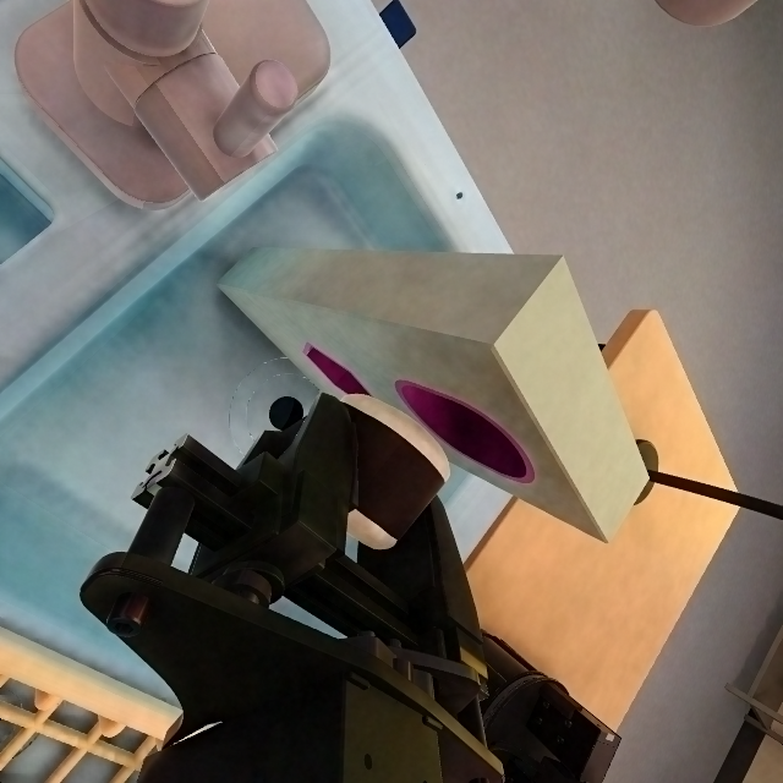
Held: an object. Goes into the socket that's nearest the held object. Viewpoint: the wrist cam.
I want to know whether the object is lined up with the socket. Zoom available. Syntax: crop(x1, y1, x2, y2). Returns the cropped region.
crop(270, 220, 610, 560)
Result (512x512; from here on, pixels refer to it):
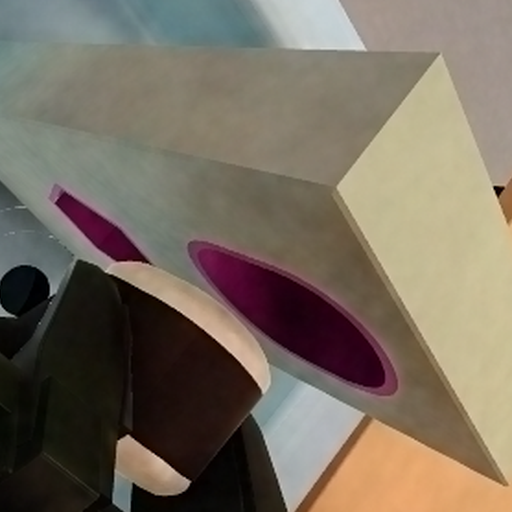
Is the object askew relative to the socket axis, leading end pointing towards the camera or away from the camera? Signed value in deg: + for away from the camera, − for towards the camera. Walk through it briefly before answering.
If it were straight, the object would be seen about 78° from end-on
It's seen about 79° from end-on
Its back end leans 79 - 78 = 1° away from the camera, so its leading end points towards the camera
=> -1
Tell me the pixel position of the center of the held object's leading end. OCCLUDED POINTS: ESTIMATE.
[203, 306]
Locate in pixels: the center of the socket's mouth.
[289, 319]
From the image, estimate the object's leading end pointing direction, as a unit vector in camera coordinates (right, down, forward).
[0.61, -0.76, 0.23]
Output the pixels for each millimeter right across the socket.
5.3
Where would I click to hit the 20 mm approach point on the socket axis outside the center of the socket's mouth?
[226, 402]
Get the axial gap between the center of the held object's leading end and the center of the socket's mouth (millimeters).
8.3 mm
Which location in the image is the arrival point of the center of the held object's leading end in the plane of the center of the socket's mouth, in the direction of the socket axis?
[229, 274]
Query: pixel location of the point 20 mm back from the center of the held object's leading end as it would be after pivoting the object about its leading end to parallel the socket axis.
[137, 389]
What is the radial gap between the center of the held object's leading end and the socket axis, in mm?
14.5 mm
